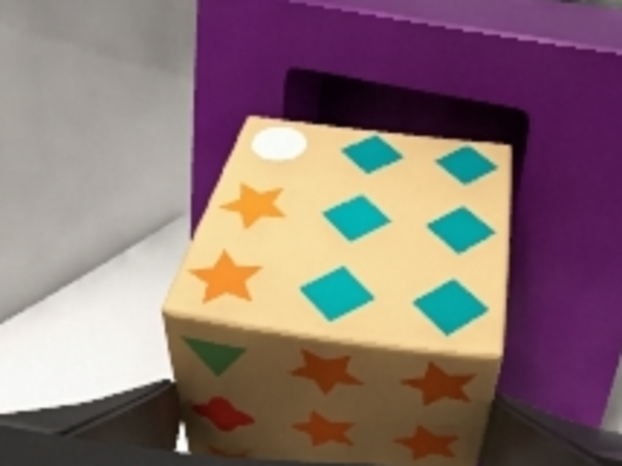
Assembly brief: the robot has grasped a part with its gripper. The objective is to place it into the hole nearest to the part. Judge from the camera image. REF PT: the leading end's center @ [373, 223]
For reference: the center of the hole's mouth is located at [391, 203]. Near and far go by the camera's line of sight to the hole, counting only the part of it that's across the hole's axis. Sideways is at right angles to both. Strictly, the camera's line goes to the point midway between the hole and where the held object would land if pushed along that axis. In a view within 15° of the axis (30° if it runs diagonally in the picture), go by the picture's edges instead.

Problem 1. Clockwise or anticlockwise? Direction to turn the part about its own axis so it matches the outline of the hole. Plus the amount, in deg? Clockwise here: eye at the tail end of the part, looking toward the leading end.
1 degree anticlockwise

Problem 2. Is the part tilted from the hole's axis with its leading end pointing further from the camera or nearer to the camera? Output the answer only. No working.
nearer

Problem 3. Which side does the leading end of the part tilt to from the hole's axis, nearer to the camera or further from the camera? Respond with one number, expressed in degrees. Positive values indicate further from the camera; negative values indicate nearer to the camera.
-9

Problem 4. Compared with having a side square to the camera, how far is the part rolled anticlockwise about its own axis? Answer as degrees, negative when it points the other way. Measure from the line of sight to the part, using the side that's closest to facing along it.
+6
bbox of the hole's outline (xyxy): [272, 64, 532, 332]
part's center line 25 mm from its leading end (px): [355, 302]
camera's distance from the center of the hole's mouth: 21.5 cm
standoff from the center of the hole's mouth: 13.3 mm
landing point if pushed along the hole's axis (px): [391, 201]
